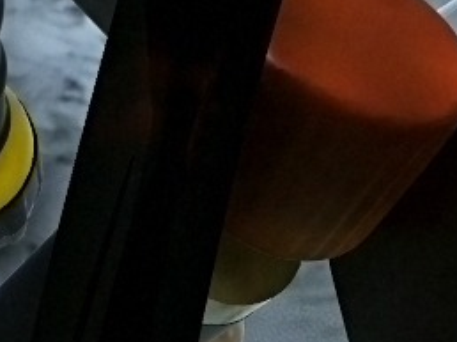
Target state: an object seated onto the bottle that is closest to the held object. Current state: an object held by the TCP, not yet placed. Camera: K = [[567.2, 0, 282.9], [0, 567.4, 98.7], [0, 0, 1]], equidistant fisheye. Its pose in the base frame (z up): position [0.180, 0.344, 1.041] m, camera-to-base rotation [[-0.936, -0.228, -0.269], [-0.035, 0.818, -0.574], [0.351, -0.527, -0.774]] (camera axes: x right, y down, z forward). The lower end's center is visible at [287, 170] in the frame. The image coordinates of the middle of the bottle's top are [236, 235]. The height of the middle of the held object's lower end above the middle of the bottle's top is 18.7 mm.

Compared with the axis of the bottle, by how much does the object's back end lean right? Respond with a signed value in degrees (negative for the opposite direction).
-1
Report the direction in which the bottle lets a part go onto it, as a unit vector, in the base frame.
[0.00, 0.00, -1.00]
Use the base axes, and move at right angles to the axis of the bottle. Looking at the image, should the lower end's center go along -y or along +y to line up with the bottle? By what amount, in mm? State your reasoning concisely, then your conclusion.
Move right ≈ -0.5 mm, along [-1.00, -0.04, 0.00]
Move toward the bottom of the picture ≈ 1.5 mm, along [-0.04, 1.00, 0.00]
y: -0.5 × -0.04 + 1.5 × 1.0 = 1.5 mm
Final answer: 1.5 mm +y
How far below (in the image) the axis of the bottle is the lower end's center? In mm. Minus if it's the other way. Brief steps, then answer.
Lower end at [287, 170], bottle at [236, 235]
Gap along the axis ≈ 18.7 mm
Pushed straight on, it lands at [240, 225]
Its miss has a component of 9.7 px toward the top of the picture
Scale that way ≈ 6.56 px/mm
Offset = 9.7 / 6.56 = 1.5 mm
Final answer: -1.5
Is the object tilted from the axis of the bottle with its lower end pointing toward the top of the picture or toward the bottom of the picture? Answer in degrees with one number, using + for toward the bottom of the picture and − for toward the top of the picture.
10
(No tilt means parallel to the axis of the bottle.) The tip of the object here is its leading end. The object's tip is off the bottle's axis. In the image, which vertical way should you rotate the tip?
Up
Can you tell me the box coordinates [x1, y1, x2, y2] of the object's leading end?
[186, 93, 379, 262]
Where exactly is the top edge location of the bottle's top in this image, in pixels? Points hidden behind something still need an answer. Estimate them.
[239, 170]
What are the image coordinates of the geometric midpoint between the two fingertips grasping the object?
[253, 157]
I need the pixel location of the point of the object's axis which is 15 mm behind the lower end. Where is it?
[339, 79]
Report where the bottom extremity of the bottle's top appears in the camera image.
[234, 306]
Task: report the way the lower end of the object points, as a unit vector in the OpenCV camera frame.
[-0.33, 0.67, 0.67]
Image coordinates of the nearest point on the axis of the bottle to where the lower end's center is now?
[283, 180]
